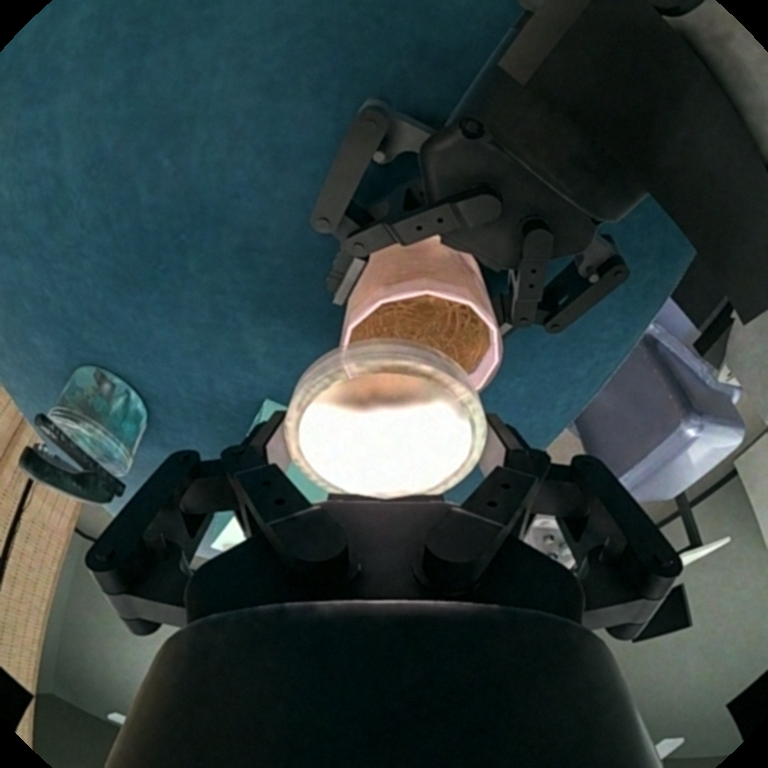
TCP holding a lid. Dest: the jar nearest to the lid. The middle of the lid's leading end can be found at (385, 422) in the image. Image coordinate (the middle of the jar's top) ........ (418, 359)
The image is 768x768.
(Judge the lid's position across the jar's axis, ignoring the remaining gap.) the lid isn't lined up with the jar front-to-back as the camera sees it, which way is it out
back, away from the camera

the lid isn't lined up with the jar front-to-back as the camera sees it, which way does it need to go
forward, toward the camera

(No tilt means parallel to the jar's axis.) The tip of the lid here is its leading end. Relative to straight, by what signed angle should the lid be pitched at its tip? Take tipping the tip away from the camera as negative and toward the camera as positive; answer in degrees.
+11°

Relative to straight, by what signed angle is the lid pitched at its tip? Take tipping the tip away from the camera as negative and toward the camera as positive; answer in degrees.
-11°
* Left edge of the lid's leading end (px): (293, 426)
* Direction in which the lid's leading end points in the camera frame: [0.01, -0.58, 0.81]

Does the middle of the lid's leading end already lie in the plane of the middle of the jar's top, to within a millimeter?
No
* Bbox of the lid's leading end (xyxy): [291, 337, 480, 482]
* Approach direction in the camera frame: [0.00, -0.73, 0.68]
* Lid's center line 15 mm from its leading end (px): (385, 447)
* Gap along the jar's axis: 2.9 cm
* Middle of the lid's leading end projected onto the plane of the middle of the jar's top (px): (385, 375)
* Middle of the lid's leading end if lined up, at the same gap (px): (423, 407)
